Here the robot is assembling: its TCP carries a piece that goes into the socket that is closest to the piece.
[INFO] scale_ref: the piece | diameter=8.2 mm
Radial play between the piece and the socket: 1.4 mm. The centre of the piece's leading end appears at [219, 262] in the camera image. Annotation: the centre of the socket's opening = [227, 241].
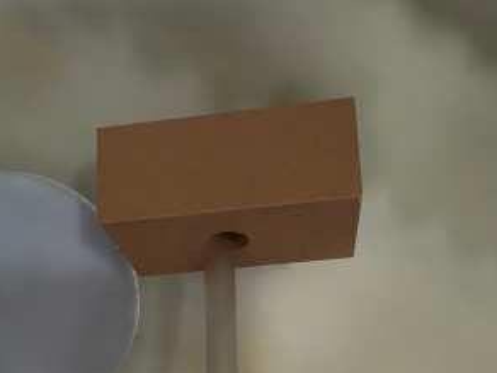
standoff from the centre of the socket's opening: 3 mm
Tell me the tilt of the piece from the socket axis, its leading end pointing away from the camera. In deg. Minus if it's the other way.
+0.3
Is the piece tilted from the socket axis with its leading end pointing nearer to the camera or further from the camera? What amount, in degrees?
0.3° further
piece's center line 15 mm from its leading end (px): [220, 315]
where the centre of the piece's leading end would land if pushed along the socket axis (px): [219, 251]
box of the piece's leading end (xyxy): [204, 255, 234, 268]
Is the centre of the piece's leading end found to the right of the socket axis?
no
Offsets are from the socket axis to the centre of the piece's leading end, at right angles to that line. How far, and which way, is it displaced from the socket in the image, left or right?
2 mm left
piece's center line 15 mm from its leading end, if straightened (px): [221, 315]
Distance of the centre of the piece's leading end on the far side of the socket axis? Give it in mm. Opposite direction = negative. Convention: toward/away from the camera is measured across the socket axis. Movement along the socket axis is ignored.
+6
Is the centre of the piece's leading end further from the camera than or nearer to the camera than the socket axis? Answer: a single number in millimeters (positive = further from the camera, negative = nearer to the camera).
+6
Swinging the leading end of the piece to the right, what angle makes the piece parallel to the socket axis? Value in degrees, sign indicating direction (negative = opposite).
-0.9
